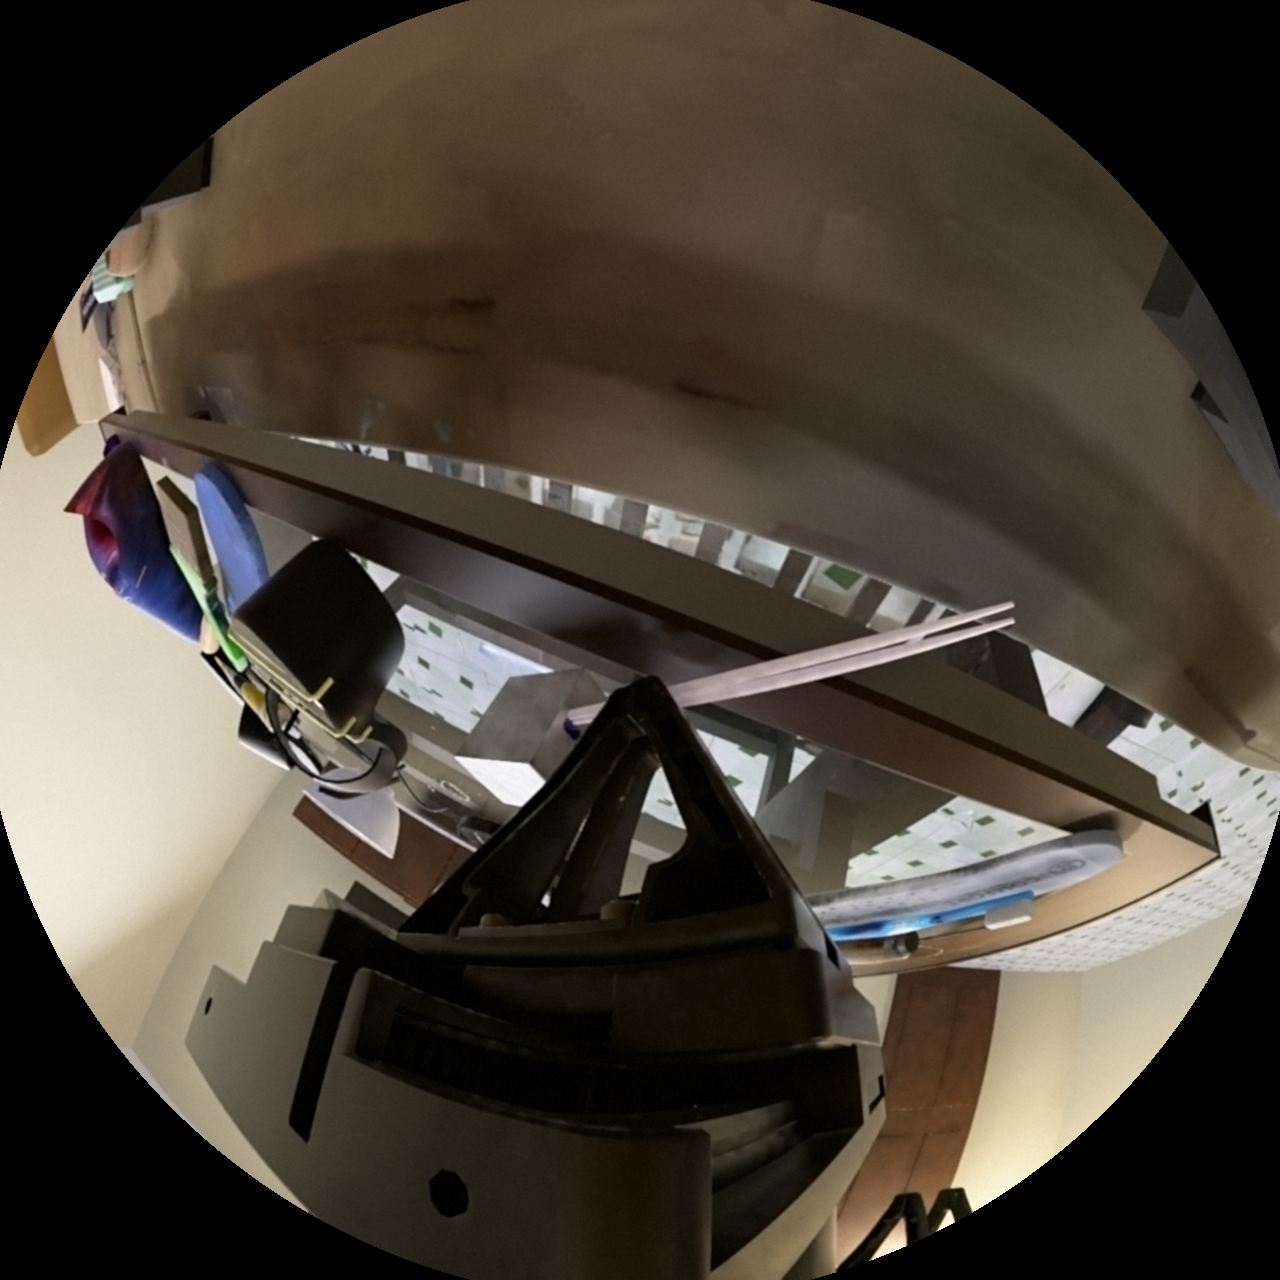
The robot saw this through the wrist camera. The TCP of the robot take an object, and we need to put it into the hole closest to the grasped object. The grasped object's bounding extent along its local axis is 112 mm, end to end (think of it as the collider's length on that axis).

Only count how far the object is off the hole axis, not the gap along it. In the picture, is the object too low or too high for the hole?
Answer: It's too high in the picture.
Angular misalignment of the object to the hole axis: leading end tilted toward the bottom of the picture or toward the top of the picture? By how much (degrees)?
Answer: 7.0° down
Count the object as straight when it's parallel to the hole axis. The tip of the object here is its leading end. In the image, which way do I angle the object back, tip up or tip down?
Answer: Tip up
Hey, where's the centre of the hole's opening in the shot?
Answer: [572, 729]
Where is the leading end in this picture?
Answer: [573, 717]
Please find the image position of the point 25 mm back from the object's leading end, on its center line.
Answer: [649, 702]
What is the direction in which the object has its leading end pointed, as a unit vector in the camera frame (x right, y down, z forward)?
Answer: [-0.83, 0.24, 0.50]
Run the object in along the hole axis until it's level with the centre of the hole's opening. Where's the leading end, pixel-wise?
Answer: [571, 717]
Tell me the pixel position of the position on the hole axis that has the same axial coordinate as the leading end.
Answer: [574, 729]
